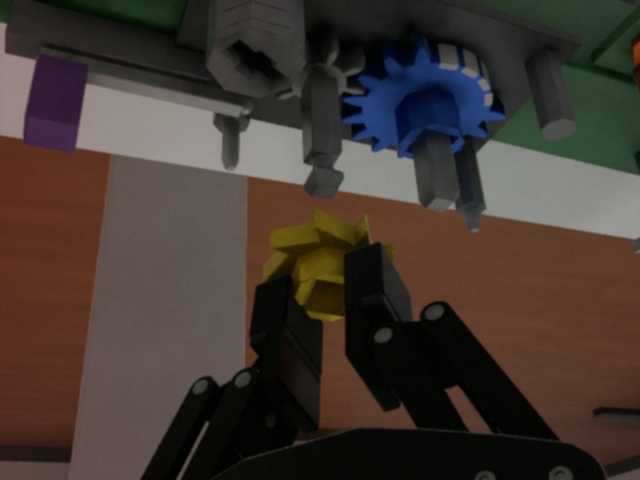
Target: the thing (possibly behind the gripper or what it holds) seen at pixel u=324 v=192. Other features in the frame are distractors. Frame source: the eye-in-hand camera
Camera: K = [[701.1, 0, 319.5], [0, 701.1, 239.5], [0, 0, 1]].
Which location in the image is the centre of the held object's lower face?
(327, 253)
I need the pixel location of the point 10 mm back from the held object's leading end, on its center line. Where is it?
(328, 285)
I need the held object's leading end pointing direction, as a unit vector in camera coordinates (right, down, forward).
[-0.03, -0.71, 0.70]
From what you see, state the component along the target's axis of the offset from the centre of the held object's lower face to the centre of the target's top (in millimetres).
14 mm
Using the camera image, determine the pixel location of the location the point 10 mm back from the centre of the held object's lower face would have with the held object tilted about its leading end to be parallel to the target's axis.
(329, 291)
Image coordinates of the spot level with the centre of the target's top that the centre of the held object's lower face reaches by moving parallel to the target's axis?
(324, 202)
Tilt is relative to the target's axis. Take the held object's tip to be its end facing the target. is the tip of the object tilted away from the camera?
yes
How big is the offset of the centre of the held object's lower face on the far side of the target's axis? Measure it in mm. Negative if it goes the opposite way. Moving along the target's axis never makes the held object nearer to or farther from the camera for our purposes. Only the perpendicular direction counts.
5
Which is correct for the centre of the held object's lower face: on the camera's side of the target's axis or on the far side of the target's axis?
Far side
